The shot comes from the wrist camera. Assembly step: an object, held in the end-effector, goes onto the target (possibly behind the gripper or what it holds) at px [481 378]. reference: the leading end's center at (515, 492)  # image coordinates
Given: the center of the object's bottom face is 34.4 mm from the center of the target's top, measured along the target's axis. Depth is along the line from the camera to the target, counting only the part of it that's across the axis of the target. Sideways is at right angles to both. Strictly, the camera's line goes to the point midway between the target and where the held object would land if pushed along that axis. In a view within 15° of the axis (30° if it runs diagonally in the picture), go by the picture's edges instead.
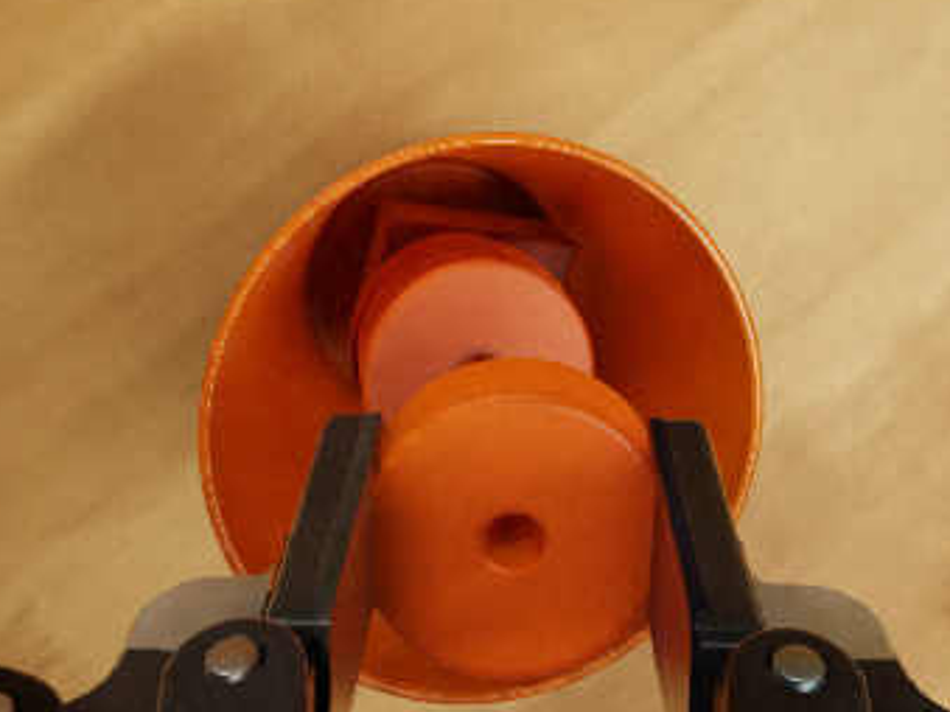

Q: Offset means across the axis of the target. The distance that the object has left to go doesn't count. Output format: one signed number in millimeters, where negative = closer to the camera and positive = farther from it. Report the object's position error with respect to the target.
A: 3.2
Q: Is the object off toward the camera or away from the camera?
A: away from the camera
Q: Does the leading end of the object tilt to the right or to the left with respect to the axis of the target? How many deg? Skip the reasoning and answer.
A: 13° right
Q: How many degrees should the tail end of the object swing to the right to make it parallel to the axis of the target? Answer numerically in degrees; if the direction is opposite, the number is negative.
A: 13
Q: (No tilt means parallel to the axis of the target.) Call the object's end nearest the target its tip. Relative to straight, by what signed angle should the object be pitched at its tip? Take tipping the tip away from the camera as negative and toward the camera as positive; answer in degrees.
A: -6°
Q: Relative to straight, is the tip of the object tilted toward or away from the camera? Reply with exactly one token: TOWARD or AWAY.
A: TOWARD
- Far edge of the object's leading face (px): (570, 614)
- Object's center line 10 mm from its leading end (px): (515, 542)
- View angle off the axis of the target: 19°
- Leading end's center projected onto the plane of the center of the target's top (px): (478, 402)
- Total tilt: 14°
